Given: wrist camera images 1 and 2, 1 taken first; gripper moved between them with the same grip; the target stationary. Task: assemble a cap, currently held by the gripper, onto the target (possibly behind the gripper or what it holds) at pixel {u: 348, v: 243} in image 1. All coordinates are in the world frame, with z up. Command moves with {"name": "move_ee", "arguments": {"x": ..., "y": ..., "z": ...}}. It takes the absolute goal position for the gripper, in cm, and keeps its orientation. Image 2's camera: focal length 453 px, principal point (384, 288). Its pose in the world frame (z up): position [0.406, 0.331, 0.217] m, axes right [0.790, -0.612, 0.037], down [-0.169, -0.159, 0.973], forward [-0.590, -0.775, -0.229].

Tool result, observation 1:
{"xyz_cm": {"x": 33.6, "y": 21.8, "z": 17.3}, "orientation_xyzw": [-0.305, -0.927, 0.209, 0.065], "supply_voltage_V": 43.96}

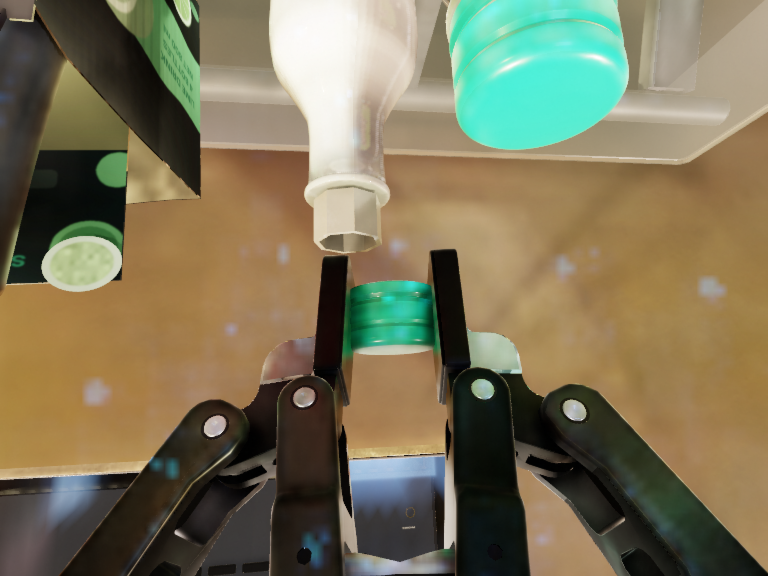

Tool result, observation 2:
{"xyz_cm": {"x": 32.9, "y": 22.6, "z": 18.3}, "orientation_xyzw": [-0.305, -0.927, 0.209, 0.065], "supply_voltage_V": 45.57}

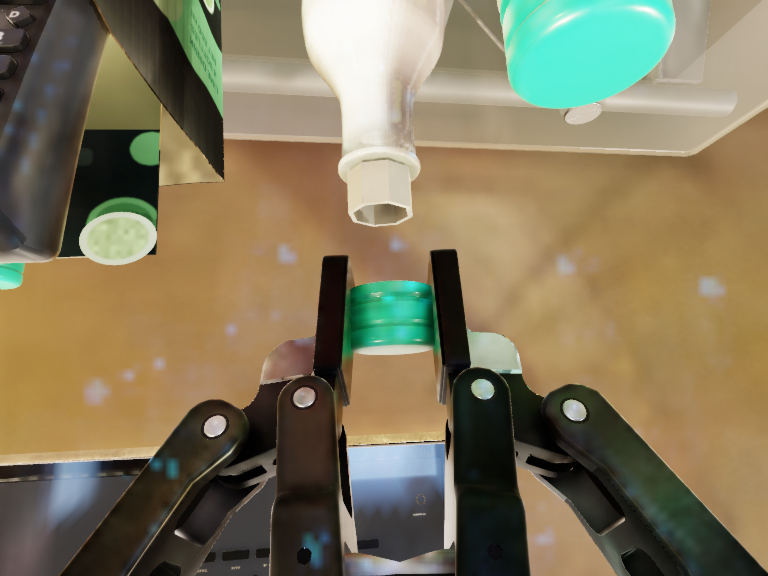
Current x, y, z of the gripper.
{"x": 32.9, "y": 22.6, "z": 18.3}
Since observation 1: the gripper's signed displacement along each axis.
{"x": -0.7, "y": 0.8, "z": 1.0}
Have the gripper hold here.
{"name": "move_ee", "arguments": {"x": 32.9, "y": 22.6, "z": 18.3}}
